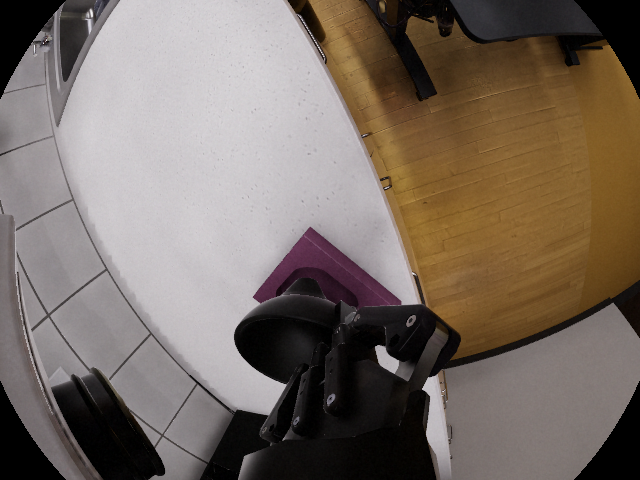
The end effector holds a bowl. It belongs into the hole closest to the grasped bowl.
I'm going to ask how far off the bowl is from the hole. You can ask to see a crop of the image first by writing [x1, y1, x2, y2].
[240, 250, 390, 400]
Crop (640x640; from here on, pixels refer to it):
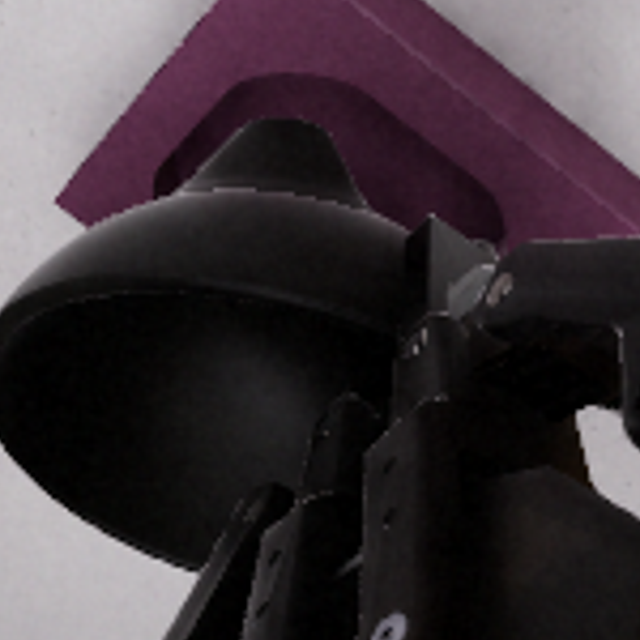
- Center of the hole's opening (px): (322, 228)
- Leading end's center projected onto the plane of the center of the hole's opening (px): (327, 220)
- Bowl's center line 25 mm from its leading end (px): (290, 337)

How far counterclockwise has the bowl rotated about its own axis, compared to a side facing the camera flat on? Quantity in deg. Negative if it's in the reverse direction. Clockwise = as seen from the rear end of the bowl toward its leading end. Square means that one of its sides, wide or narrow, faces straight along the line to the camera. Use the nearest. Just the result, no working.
-27

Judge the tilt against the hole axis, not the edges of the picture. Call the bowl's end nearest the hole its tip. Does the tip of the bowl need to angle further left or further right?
Further right

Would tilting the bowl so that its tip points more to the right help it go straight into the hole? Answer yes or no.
yes

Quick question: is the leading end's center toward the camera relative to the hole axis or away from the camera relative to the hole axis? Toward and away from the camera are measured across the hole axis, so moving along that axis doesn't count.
Toward

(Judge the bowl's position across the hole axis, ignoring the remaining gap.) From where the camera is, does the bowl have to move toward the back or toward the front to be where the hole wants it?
back

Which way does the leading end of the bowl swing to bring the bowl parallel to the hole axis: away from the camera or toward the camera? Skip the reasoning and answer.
Away

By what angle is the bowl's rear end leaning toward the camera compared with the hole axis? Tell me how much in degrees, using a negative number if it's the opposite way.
-3
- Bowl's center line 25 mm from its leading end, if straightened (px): (281, 331)
